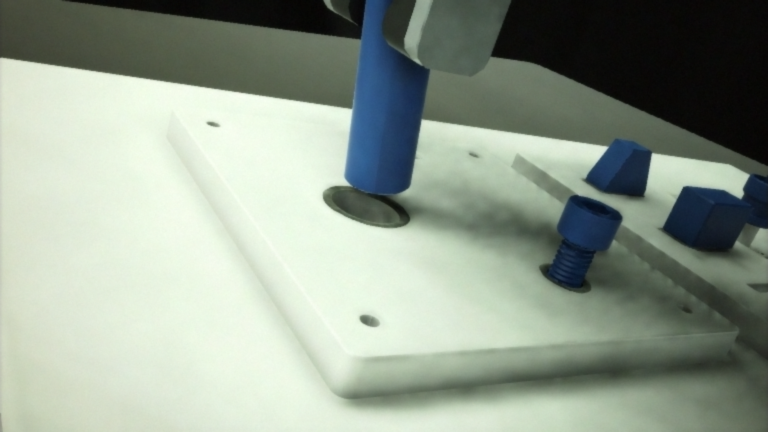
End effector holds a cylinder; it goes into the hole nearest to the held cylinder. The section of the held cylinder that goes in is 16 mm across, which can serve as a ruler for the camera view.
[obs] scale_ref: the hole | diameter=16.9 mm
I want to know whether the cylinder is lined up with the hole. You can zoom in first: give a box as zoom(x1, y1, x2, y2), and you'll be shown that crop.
zoom(260, 0, 510, 250)
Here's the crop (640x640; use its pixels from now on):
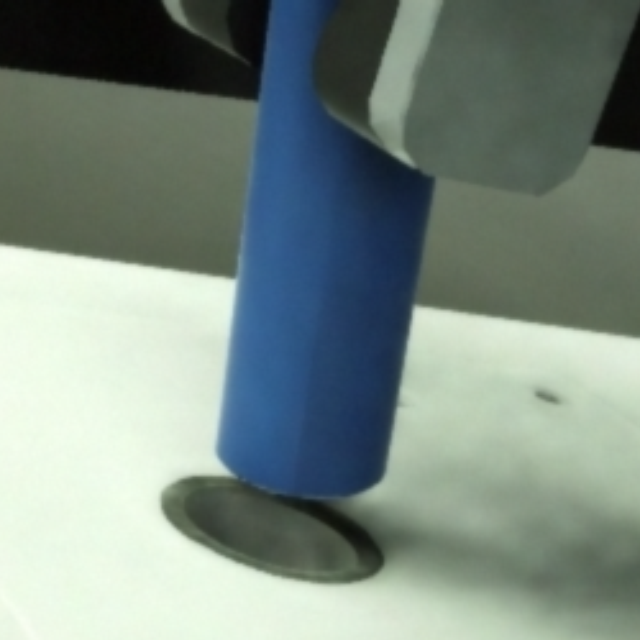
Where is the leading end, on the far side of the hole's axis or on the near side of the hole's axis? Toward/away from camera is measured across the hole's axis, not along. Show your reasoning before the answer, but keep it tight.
Leading end at (300, 462), hole at (272, 527)
Gap along the axis ≈ 5.7 mm
Pushed straight in, it lands at (282, 517)
Its miss has a component of 13.4 px to the far side
Scale that way ≈ 3.86 px/mm
Offset = 13.4 / 3.86 = 3.5 mm
Answer: Far side
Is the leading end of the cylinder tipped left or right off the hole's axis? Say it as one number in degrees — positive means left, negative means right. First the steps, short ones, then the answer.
Leading end at (300, 462)
30 mm back along its center line: (344, 147)
If it were straight, that would be at (400, 153)
The difference has a component of 54.3 px left
At about 11.56 px/mm, that's 54.3 / 11.56 = 4.7 mm
Its back end leans asin(4.7 / 30) = 9° that way, so its leading end points right
Answer: -9
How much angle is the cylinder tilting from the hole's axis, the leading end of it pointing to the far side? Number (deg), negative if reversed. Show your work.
If it were straight, the cylinder would be seen about 71° from end-on
It's seen about 65° from end-on
Its back end leans 71 - 65 = 6° to the near side, so its leading end points to the far side
Answer: 6
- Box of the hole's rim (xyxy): [182, 486, 359, 572]
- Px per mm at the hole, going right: 10.8
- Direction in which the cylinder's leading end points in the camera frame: [-0.13, 0.88, 0.46]
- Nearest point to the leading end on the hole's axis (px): (290, 472)
